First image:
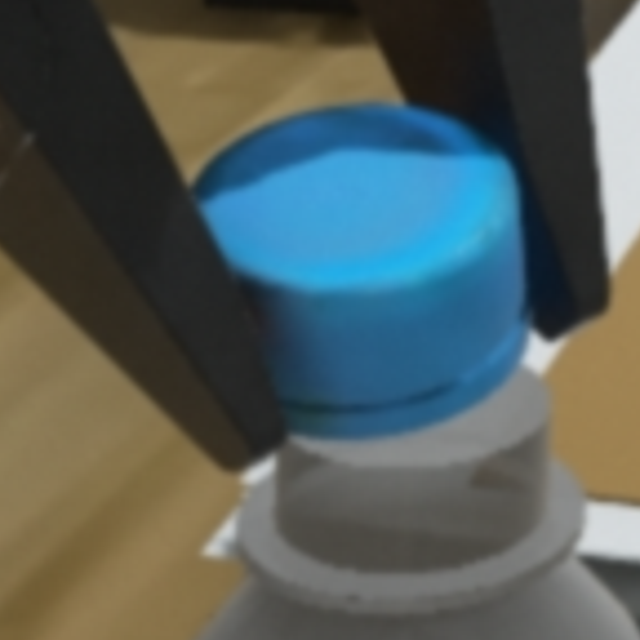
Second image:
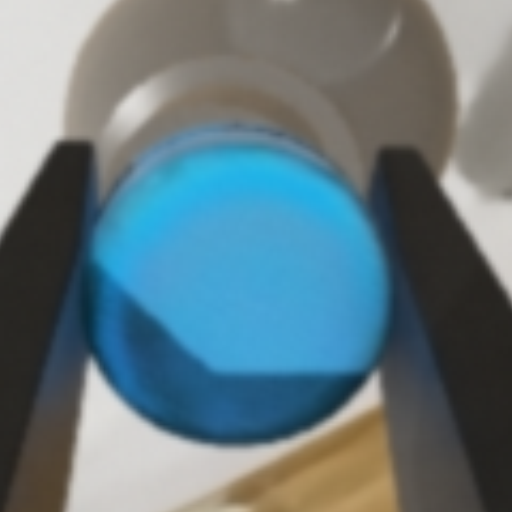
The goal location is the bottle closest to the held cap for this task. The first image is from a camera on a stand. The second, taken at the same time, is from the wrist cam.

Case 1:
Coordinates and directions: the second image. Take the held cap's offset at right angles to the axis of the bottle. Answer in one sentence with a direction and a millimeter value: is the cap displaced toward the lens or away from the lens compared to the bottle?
It is displaced 2.8 mm away from the lens.

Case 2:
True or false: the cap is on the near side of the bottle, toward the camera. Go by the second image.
False

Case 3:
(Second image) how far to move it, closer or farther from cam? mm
closer, 2.8 mm

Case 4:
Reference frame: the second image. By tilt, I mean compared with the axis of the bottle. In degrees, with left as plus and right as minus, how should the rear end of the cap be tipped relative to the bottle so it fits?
+5.3°

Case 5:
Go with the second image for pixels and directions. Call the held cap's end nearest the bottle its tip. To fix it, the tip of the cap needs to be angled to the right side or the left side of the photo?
It needs to be angled to the right side.

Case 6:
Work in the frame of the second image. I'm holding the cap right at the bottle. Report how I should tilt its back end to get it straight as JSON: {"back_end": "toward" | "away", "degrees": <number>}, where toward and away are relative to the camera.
{"back_end": "away", "degrees": 11.4}

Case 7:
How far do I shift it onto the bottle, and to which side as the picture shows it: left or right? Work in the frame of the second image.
3.9 mm to the left

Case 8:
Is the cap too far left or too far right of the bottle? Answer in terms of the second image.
right
